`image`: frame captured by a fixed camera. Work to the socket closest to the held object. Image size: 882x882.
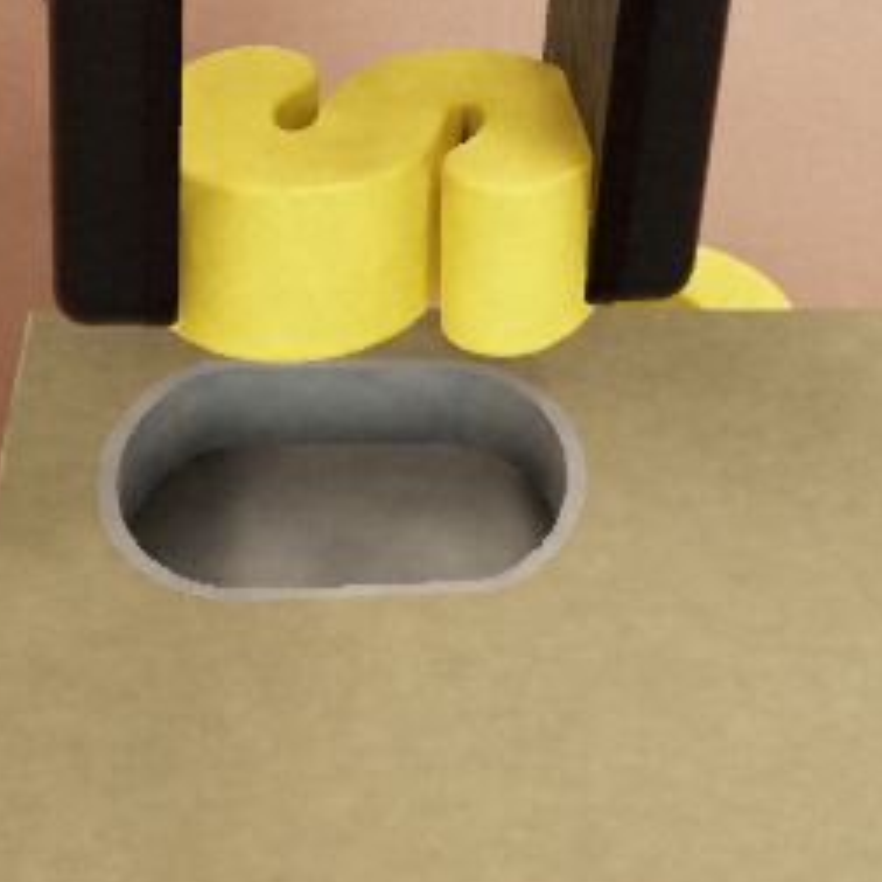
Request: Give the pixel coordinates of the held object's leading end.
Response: (379, 279)

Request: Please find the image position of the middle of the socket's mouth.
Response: (346, 470)

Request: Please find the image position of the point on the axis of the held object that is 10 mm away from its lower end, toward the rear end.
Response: (379, 125)

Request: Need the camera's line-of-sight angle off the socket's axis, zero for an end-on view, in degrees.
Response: 49

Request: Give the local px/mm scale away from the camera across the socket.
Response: 10.6

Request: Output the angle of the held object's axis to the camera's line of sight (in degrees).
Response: 62

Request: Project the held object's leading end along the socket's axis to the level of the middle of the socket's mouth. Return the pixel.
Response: (375, 491)

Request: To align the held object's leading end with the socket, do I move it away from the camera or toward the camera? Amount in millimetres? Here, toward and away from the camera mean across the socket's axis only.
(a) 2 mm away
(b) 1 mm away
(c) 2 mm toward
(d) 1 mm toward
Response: a

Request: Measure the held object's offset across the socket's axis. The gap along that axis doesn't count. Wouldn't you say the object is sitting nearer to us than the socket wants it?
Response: Yes

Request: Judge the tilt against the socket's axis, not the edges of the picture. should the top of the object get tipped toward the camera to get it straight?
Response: yes
